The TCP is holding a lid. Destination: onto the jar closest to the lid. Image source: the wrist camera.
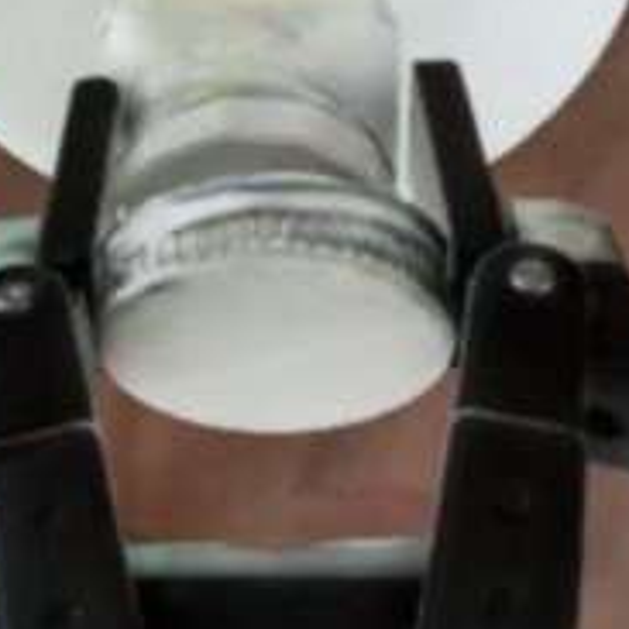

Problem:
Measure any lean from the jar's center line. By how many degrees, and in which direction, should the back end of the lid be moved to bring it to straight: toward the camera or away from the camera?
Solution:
11°, toward the camera
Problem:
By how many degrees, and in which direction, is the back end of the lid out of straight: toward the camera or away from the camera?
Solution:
11°, away from the camera
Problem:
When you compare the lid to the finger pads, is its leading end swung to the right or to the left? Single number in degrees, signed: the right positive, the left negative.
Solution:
1
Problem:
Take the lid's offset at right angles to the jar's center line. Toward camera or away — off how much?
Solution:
1.6 mm toward the camera.
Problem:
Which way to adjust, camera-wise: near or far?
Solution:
Far.
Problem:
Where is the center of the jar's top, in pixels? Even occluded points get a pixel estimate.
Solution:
[252, 244]
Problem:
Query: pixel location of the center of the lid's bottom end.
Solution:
[273, 278]
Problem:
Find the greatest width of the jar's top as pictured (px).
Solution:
296
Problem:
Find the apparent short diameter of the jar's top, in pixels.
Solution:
210
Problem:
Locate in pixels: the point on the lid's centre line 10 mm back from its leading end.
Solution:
[274, 353]
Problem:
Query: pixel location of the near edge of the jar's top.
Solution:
[251, 130]
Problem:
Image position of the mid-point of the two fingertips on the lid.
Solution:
[267, 107]
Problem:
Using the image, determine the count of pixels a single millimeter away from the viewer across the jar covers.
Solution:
5.5
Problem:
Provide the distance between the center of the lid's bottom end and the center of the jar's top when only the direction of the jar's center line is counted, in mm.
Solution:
7.3
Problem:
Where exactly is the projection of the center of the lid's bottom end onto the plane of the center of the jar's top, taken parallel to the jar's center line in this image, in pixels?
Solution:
[273, 235]
